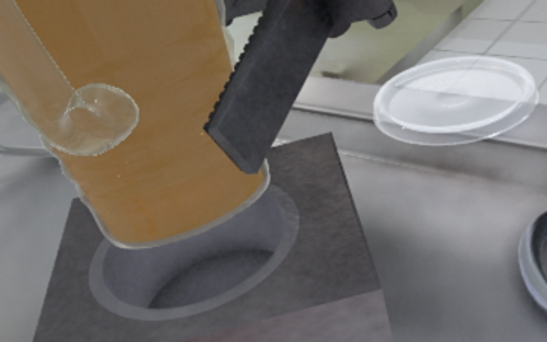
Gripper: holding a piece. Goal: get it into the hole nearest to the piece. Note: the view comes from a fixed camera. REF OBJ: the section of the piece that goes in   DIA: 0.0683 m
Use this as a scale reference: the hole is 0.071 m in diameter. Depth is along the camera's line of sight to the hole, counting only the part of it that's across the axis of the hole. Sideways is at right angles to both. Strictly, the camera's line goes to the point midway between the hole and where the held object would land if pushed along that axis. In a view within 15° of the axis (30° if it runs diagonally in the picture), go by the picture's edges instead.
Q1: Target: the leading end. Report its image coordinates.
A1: [191, 207]
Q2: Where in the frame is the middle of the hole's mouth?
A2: [194, 240]
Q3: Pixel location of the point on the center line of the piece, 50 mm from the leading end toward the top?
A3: [129, 74]
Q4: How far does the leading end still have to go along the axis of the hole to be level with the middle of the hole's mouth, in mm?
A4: 8.8 mm
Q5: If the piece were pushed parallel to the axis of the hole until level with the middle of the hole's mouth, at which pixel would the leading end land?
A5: [199, 225]
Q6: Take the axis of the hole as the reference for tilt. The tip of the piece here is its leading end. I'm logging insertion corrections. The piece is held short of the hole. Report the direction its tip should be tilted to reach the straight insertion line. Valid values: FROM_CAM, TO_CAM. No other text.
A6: FROM_CAM
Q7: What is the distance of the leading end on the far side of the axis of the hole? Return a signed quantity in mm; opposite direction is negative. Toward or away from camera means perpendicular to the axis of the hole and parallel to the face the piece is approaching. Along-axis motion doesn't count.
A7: 7.7
